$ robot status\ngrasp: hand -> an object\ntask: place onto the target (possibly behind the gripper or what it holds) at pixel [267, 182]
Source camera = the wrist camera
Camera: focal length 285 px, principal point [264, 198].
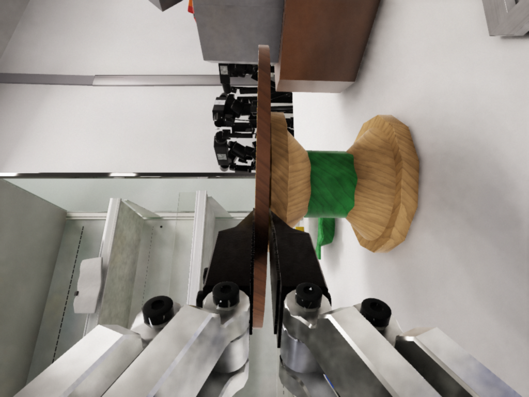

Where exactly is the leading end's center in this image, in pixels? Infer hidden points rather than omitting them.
[263, 189]
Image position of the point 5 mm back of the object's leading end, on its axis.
[255, 189]
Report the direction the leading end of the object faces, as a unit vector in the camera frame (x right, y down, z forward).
[1.00, 0.02, 0.03]
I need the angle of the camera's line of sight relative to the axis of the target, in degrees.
87
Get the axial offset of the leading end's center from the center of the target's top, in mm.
3.6
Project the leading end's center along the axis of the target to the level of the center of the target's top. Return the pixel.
[268, 189]
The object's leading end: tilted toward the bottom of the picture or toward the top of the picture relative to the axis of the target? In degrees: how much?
1° down
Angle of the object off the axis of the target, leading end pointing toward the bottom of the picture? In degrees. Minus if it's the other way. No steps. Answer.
1
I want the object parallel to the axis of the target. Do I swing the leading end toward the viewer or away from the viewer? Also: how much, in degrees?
0°
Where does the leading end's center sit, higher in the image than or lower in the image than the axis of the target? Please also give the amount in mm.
4.5 mm lower
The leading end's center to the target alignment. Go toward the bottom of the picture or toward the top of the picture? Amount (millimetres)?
4.5 mm up
